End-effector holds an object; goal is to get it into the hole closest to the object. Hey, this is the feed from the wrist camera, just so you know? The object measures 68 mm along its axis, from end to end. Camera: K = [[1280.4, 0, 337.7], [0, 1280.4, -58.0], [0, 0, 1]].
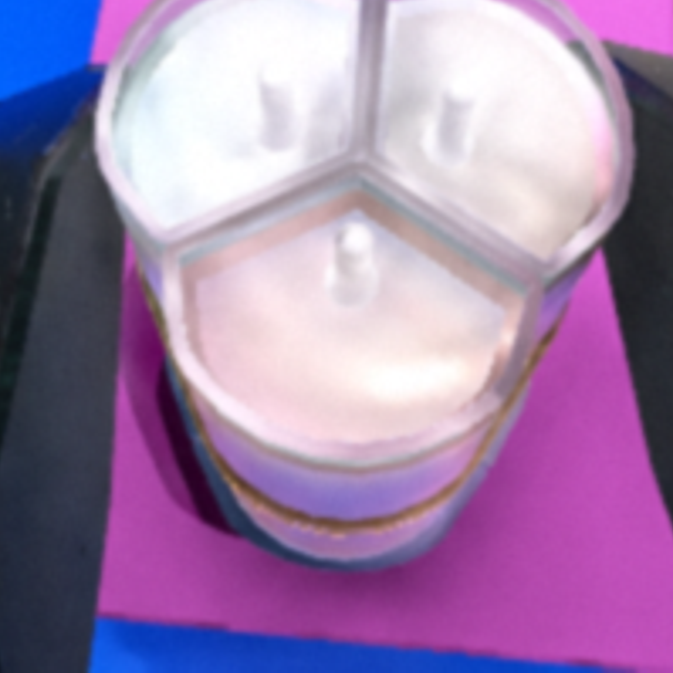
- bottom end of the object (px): (346, 370)
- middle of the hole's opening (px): (289, 344)
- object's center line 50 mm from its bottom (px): (356, 225)
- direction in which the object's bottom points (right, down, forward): [-0.01, 0.50, 0.87]
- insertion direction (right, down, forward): [0.00, 0.48, 0.88]

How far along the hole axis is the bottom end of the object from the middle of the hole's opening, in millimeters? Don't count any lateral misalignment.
Unclear when looking along the axis: probably 0 to 10 mm. A look from the side would help.
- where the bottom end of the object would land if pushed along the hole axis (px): (346, 372)
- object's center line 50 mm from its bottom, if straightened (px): (348, 240)

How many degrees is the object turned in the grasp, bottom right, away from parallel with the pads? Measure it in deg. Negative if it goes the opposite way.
1

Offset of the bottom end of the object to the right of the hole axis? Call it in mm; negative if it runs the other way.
6.1

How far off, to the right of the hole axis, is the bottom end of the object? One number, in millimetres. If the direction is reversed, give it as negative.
6.1

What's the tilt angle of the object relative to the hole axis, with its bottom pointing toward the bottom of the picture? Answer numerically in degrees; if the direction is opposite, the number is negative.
1

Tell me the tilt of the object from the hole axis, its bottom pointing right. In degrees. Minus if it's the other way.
-1
